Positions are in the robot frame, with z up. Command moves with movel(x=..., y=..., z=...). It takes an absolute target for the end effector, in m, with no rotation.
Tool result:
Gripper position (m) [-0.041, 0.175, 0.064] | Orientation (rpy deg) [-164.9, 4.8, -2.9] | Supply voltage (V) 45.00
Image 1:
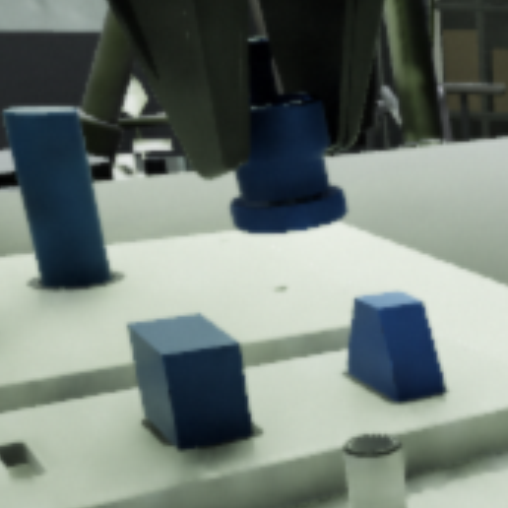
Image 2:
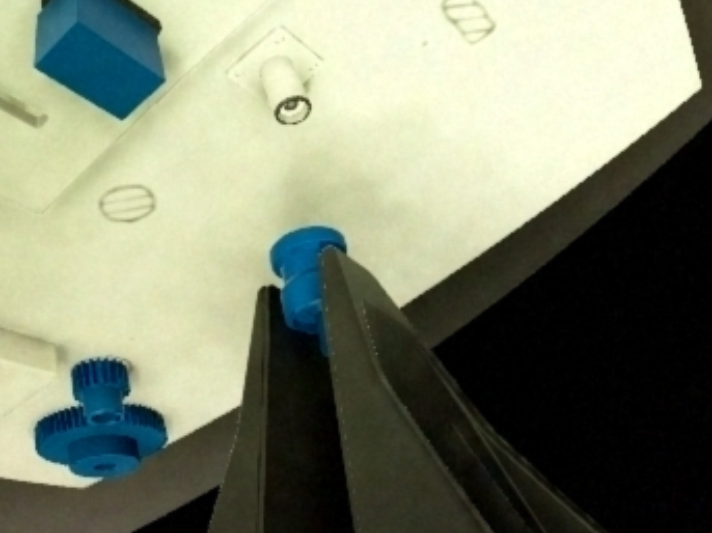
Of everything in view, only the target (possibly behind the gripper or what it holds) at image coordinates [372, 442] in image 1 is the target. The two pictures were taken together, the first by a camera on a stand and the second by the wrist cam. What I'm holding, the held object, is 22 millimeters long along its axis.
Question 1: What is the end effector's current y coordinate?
0.175
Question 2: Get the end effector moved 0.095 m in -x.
movel(x=-0.136, y=0.175, z=0.064)
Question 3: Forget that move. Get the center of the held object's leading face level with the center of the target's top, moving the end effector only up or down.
movel(x=-0.041, y=0.175, z=0.031)
